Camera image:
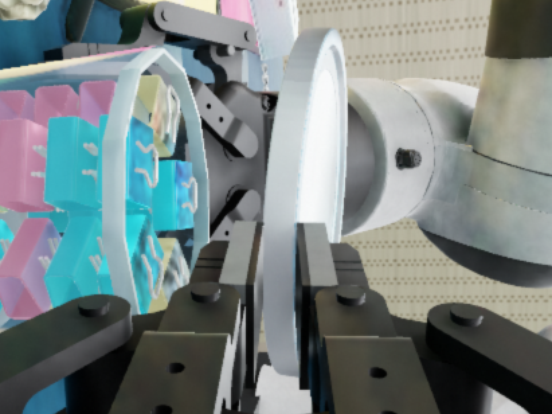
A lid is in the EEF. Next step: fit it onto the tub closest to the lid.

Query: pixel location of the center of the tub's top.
(176, 201)
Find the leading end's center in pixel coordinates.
(300, 200)
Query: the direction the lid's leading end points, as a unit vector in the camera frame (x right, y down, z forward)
[-0.97, -0.07, 0.23]
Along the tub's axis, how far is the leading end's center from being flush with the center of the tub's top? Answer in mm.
40.5 mm
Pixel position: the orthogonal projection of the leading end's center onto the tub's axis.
(301, 198)
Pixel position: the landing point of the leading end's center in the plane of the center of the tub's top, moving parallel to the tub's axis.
(174, 203)
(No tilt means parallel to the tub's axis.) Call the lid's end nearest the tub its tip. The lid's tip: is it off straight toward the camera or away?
Away, by 4°.
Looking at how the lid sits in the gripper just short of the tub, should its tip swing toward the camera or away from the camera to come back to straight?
Its tip should swing 4° toward the camera.
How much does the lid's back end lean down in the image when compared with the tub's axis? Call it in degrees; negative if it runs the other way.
+6
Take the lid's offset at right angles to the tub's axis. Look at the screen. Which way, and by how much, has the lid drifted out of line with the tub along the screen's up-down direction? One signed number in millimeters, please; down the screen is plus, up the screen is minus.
+0.7 mm
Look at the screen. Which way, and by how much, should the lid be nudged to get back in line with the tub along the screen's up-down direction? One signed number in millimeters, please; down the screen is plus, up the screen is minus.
-0.7 mm
